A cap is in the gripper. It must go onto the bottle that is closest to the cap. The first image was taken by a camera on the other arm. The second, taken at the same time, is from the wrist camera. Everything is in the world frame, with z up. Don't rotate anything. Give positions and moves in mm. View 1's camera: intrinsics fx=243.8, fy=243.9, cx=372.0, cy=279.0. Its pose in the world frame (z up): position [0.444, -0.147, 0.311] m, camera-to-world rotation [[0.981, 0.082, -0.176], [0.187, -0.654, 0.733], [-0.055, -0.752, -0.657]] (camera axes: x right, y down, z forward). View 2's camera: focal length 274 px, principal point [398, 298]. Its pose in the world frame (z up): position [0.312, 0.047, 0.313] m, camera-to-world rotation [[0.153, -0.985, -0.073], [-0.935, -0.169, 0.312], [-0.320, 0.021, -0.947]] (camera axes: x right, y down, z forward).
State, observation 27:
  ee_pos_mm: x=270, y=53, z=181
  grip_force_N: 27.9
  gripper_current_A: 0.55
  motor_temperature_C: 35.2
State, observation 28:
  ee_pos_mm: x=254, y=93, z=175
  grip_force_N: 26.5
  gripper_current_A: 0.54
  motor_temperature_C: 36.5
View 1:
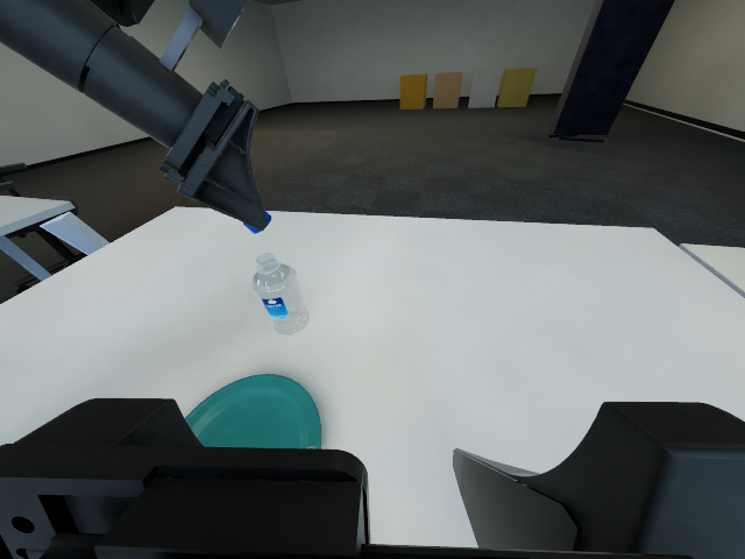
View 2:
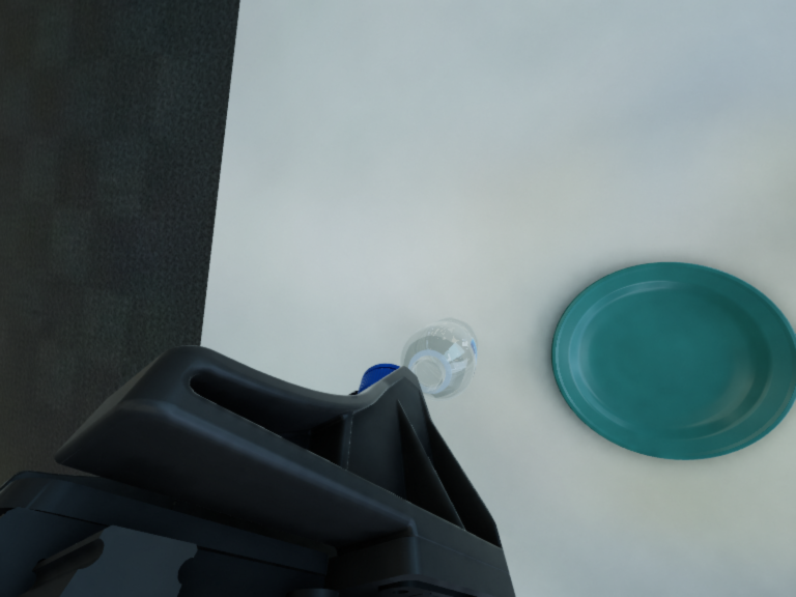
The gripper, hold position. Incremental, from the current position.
x=0, y=0, z=0
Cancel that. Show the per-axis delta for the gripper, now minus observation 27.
x=-16, y=40, z=-6
